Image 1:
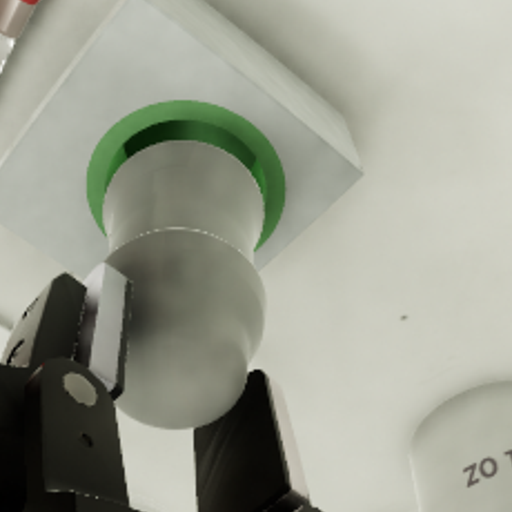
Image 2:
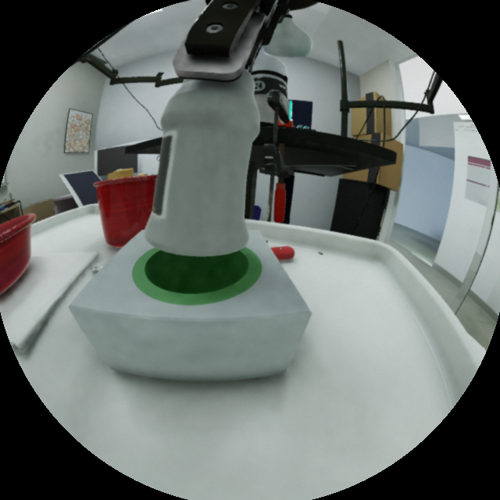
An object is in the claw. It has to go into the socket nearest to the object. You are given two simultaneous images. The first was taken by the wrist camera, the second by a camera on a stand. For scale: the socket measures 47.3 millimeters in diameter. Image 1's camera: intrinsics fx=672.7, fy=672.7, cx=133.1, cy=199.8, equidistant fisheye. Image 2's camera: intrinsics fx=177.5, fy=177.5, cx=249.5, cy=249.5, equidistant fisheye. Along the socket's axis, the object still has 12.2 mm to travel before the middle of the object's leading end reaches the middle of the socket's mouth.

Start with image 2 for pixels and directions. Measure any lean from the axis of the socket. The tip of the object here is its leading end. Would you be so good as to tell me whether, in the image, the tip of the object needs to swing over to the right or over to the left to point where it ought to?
It needs to swing 5° over to the right.

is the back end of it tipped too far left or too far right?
right

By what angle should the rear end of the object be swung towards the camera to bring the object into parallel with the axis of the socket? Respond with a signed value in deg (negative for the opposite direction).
1
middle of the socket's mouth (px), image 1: [185, 193]
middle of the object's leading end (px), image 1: [183, 213]
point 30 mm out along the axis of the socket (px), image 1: [178, 252]
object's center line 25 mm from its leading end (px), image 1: [180, 260]
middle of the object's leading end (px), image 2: [196, 235]
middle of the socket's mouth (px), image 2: [196, 261]
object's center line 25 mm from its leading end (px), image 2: [202, 175]
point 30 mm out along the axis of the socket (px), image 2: [194, 193]
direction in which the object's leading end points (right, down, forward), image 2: [-0.15, 0.92, 0.36]
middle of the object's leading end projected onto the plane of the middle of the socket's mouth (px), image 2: [197, 260]
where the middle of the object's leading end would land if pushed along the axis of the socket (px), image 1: [185, 191]
